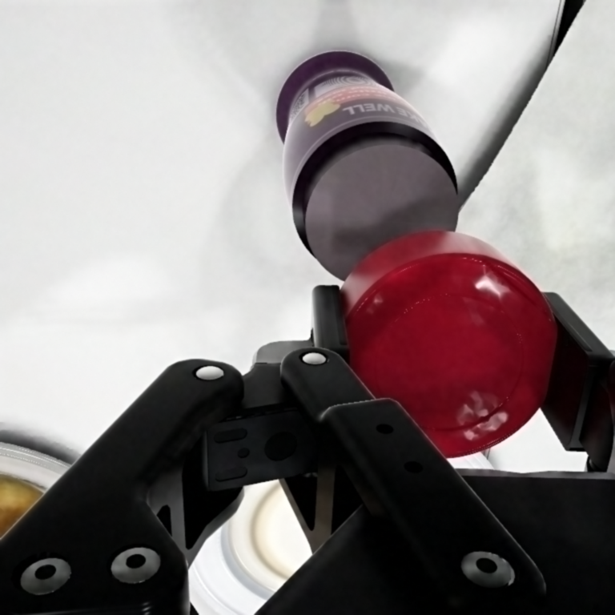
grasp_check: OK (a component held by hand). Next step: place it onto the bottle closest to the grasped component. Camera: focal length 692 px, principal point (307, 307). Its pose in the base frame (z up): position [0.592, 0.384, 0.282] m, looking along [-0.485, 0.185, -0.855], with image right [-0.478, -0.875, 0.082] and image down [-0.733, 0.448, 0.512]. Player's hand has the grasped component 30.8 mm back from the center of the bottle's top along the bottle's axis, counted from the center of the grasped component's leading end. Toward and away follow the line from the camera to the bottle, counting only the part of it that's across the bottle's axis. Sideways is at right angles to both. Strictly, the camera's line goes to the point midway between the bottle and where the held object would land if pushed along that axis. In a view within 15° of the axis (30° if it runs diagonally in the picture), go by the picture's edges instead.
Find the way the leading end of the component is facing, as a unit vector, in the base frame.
[-0.19, 0.04, -0.98]
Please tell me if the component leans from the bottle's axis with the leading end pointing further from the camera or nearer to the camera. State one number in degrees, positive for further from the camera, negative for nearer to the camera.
11
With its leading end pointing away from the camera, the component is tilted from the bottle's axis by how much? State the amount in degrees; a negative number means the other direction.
11
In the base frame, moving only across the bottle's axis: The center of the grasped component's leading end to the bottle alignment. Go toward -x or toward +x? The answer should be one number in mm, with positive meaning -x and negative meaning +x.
-17.3
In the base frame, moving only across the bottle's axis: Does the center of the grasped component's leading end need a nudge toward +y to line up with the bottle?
No
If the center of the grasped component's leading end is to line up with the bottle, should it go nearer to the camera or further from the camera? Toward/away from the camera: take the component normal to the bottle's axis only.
Nearer
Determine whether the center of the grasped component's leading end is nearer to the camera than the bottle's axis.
No
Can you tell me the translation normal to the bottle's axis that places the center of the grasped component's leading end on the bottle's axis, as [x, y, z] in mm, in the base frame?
[17.3, -1.0, 0.0]
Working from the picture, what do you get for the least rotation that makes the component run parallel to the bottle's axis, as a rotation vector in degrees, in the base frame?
[-2, -11, 0]
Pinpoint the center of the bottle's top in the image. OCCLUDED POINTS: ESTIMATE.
(382, 220)
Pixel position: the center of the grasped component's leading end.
(430, 328)
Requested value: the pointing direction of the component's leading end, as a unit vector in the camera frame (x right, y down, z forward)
[-0.03, -0.35, 0.94]
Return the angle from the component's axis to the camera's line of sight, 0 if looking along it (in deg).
25
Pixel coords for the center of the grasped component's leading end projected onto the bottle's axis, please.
(405, 273)
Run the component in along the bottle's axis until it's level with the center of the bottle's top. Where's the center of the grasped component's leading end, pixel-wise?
(405, 270)
